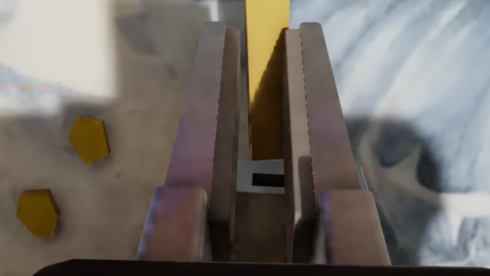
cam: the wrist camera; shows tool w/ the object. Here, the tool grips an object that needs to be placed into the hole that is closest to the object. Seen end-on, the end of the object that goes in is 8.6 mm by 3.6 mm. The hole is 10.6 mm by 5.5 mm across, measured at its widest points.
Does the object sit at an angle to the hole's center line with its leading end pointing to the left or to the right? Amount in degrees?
4° right
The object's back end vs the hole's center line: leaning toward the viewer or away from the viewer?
away
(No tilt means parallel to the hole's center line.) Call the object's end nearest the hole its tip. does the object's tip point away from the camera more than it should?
no
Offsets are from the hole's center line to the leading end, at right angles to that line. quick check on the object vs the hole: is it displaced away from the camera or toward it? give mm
away from the camera, 3.1 mm
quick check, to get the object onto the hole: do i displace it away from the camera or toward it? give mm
toward the camera, 3.1 mm
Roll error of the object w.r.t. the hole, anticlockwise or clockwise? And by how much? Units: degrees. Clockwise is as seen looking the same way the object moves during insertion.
12° anticlockwise
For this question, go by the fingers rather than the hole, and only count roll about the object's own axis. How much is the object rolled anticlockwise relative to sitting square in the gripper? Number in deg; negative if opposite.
11
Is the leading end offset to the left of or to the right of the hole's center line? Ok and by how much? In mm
2.3 mm left
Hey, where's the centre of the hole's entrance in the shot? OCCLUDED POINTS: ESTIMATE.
[274, 180]
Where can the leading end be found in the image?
[266, 156]
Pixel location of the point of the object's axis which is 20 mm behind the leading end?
[266, 77]
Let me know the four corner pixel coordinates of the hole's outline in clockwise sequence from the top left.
[252, 172], [296, 175], [297, 188], [252, 185]
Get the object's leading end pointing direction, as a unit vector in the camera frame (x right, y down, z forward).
[0.02, 0.89, 0.45]
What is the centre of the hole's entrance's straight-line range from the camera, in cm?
12.7 cm
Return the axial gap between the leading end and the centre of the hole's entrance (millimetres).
4.4
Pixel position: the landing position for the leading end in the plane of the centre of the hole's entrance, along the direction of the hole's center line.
[265, 172]
